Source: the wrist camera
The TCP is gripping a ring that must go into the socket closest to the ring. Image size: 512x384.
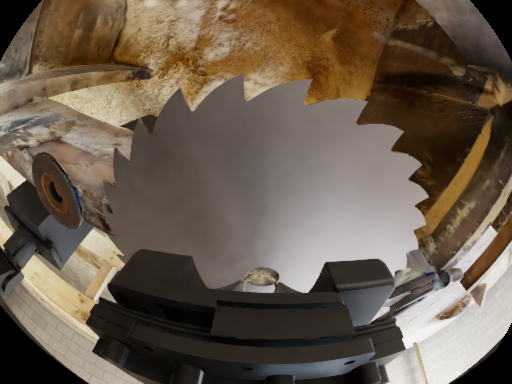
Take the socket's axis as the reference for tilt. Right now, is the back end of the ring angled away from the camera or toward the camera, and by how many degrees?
Toward the camera, 19 degrees
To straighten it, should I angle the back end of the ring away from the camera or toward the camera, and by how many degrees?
Away from the camera, 19 degrees
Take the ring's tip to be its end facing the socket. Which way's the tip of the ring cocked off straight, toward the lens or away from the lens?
Away
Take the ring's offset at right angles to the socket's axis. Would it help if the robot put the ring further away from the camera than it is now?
Yes
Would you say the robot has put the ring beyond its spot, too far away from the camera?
No
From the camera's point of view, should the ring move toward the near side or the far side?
Toward the far side.
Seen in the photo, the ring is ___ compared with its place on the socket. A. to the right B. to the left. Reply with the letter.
B
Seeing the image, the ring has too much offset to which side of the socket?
The left
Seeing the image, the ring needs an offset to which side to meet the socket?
The right
